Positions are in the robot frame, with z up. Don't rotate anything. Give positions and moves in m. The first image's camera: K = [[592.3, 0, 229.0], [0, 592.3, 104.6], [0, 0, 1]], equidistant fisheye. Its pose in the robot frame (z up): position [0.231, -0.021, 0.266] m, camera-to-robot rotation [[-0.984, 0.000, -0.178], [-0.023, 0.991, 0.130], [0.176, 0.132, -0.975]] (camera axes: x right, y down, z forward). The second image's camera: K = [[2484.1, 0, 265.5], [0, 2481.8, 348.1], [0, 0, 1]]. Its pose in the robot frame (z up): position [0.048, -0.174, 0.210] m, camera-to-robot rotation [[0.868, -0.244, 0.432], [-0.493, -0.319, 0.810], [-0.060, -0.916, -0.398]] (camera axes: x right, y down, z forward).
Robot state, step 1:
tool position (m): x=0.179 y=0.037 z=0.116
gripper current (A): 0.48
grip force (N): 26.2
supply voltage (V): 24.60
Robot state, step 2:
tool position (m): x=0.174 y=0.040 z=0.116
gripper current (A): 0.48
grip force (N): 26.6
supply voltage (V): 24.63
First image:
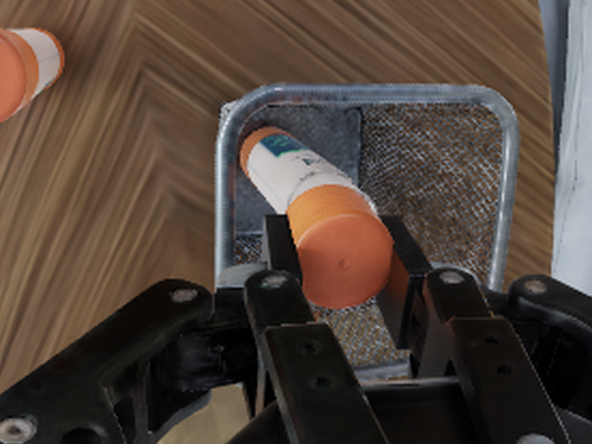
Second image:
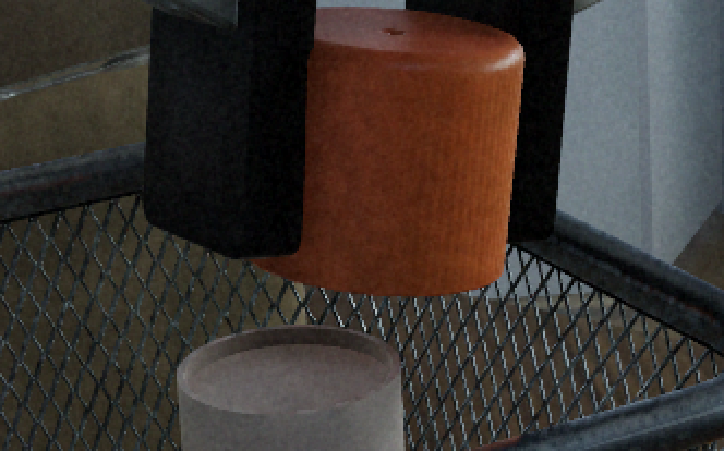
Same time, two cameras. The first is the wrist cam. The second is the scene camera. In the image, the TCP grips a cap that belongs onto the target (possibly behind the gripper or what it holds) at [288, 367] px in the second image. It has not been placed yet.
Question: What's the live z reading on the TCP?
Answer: 0.116
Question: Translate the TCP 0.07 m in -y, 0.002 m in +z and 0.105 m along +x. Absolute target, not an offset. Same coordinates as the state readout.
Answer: x=0.279 y=-0.030 z=0.118
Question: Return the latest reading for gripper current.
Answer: 0.48 A
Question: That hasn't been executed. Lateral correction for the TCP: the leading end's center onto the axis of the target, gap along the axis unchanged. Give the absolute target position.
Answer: x=0.165 y=0.043 z=0.116
